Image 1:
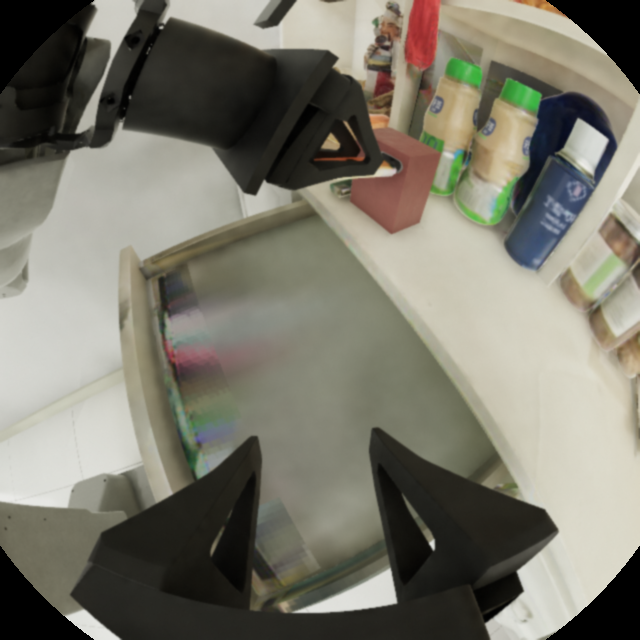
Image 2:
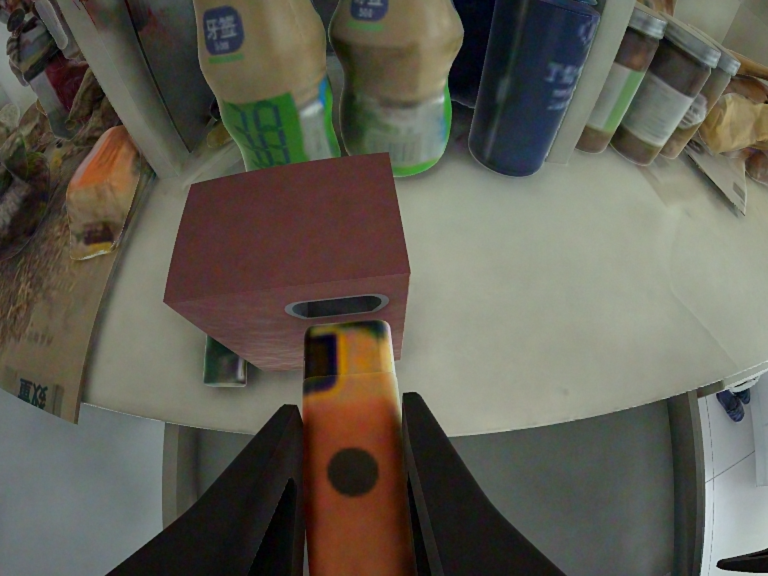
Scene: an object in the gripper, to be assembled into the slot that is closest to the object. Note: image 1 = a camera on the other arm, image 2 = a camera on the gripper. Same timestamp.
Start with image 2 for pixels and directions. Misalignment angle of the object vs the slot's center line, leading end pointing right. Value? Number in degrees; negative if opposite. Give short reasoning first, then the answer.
Leading end at (346, 329)
50 mm back along its center line: (360, 532)
If it were straight, that would be at (367, 525)
The difference has a component of 7.8 px left
At about 4.51 px/mm, that's 7.8 / 4.51 = 1.7 mm
Its back end leans asin(1.7 / 50) = 2° that way, so its leading end points right
Answer: 2

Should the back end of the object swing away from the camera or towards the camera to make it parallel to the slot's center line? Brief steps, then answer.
If it were straight, the object would be seen about 70° from end-on
It's seen about 61° from end-on
Its back end leans 70 - 61 = 9° towards the camera, so its leading end points away from the camera
Answer: Away

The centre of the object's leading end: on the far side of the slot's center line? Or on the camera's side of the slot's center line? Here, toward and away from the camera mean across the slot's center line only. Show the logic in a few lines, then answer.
Image 2: leading end at (346, 329), slot at (336, 307)
Image 1: leading end at (386, 166), slot at (390, 162)
Let g be the gap along the axis, d the offset away from image 2's camera, and s the offset to the right in image 2
s ≈ 2.2 mm
In image 2 it looks 5.8 mm out along the axis: 0.92 g + 0.4 d - 0.01 s = 5.8
In image 1 it looks 3.2 mm across the axis (down is positive): 0.78 d + 0.63 s = 3.2
Solving: g = 5.3 mm, d = 2.3 mm
Answer: Far side
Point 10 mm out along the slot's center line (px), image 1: (381, 163)
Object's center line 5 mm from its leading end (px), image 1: (382, 166)
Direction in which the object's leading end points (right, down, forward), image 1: [0.83, -0.36, 0.43]
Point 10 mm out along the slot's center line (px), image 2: (339, 344)
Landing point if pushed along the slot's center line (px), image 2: (345, 310)
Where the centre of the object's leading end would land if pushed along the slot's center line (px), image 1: (391, 165)

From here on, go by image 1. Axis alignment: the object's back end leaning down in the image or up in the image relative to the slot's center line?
Up

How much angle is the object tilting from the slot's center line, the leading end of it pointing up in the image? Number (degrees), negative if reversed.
-8
